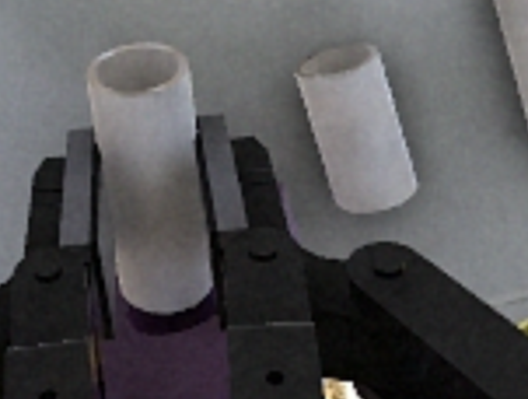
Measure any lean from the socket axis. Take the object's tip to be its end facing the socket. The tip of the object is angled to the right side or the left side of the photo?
It is angled to the left side.

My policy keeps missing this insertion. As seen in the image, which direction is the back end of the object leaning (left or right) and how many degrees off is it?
Right, 9 degrees

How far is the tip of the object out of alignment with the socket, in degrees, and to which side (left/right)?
9 degrees, left

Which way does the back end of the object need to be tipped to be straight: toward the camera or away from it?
The back end needs to be tipped away from the camera.

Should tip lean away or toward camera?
toward
